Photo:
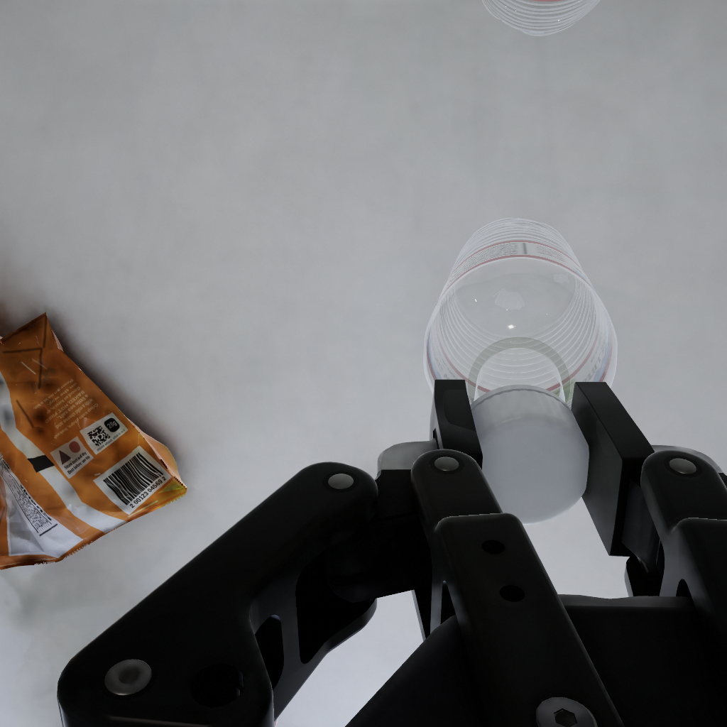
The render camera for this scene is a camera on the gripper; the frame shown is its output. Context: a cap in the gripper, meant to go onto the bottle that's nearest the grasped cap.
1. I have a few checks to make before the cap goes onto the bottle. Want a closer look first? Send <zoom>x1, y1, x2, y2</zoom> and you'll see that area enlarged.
<zoom>380, 280, 640, 540</zoom>
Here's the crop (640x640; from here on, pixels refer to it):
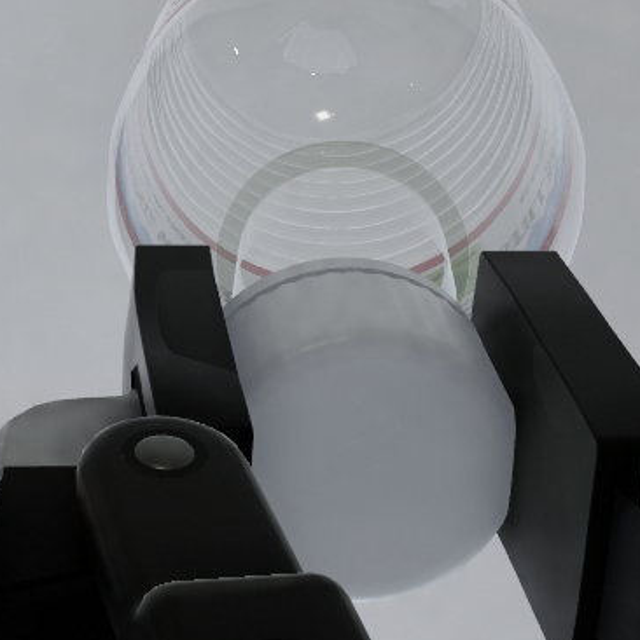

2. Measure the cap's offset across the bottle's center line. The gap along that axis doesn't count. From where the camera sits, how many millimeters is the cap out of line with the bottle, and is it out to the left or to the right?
1.2 mm, to the left

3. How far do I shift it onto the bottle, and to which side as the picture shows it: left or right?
1.2 mm to the right

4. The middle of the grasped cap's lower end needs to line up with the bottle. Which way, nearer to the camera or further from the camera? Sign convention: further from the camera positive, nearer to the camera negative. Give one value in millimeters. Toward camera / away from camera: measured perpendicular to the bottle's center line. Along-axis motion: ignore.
+2.9

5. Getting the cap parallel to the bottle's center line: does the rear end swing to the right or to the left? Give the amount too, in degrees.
9° left

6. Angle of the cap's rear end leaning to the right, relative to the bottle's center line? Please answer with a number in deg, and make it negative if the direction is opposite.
+9

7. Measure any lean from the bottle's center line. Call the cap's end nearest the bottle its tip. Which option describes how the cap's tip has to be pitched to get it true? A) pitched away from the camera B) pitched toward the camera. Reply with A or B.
A

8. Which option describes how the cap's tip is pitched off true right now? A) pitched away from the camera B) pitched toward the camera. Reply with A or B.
B
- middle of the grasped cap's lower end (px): (334, 393)
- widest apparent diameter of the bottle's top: 255 px
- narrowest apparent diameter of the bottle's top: 234 px
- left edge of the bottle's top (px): (214, 268)
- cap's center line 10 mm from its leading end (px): (353, 446)
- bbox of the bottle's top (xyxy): [216, 145, 469, 379]
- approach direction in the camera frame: [0.19, -0.29, 0.94]
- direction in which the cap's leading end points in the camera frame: [0.03, -0.37, 0.93]
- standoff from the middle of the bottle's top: 46.2 mm
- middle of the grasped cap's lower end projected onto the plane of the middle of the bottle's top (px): (330, 241)
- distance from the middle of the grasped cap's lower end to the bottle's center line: 3.1 mm
